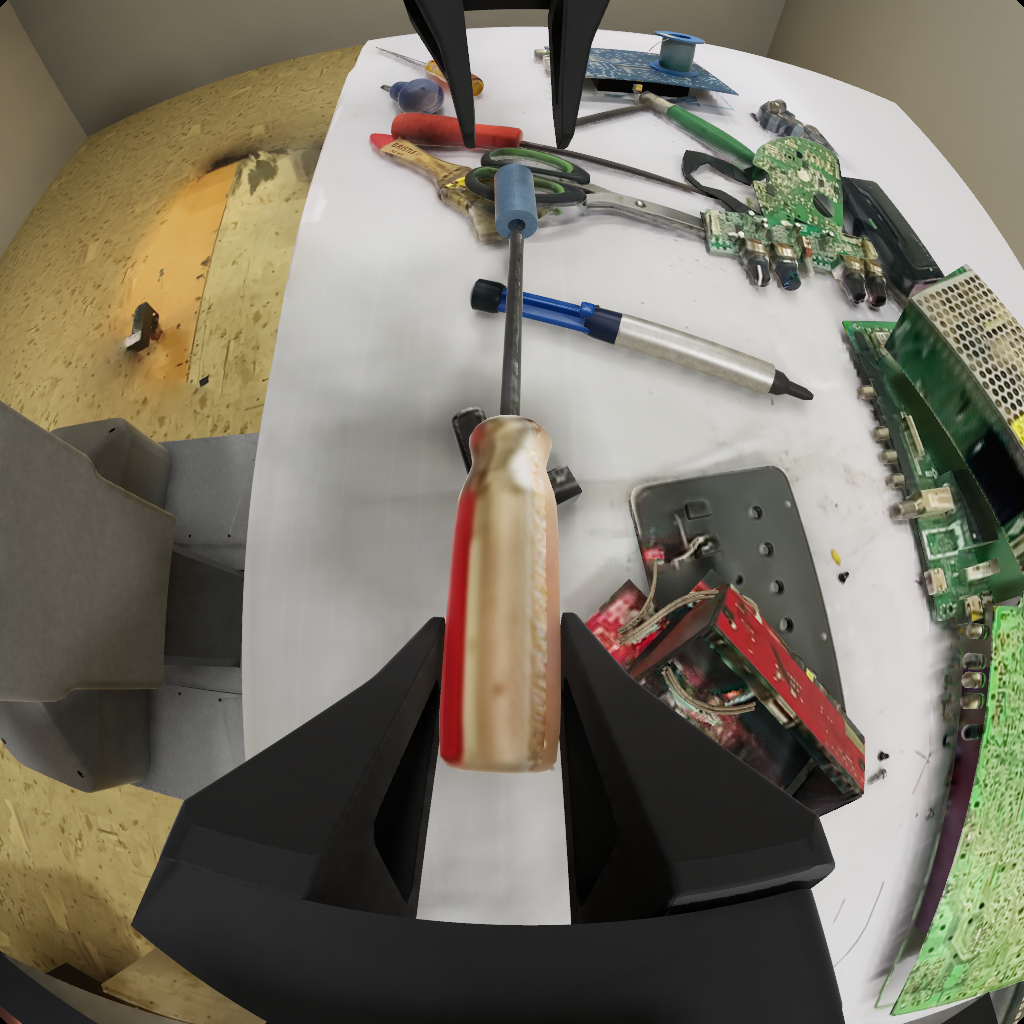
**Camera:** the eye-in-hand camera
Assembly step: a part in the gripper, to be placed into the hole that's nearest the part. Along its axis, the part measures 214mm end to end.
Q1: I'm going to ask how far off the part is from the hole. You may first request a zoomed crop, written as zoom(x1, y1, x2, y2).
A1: zoom(470, 190, 570, 290)
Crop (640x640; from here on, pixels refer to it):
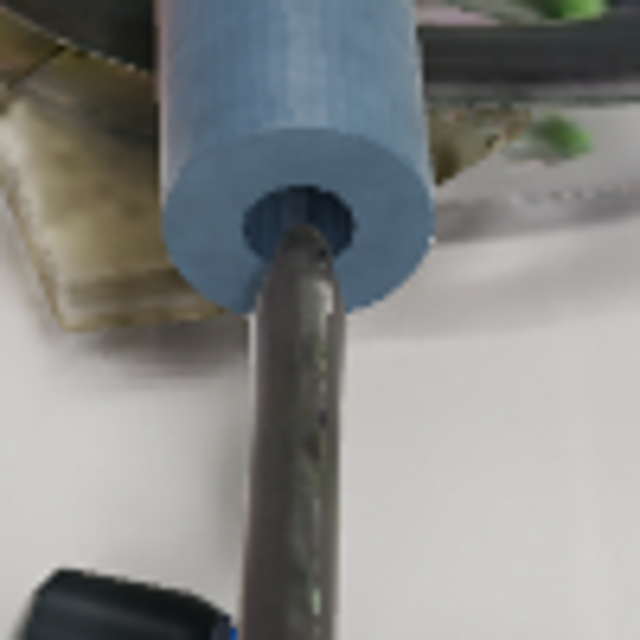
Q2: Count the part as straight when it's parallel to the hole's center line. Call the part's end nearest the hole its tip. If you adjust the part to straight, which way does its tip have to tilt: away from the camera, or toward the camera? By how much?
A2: Toward the camera, 13 degrees
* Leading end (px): (303, 242)
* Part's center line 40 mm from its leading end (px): (289, 529)
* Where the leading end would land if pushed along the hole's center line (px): (302, 222)
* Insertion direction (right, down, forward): [-0.03, -0.96, 0.29]
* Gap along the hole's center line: 2.3 mm
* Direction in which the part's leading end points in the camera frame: [0.03, -0.87, 0.49]
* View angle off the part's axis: 28°
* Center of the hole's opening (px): (299, 227)
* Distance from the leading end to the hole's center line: 0.5 mm
